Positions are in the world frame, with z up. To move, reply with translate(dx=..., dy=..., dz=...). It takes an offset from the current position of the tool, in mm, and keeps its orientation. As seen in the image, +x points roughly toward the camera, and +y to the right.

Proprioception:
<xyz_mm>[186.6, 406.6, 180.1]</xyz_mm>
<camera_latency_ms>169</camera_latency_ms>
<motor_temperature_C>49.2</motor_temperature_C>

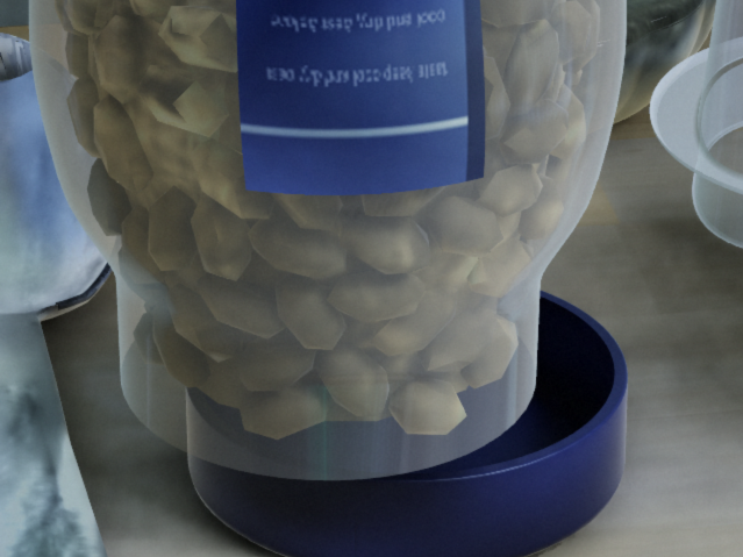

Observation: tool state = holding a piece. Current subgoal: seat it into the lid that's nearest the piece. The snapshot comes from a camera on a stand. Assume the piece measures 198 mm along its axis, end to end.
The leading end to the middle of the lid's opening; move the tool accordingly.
translate(dx=-7.9, dy=10.5, dz=-2.3)
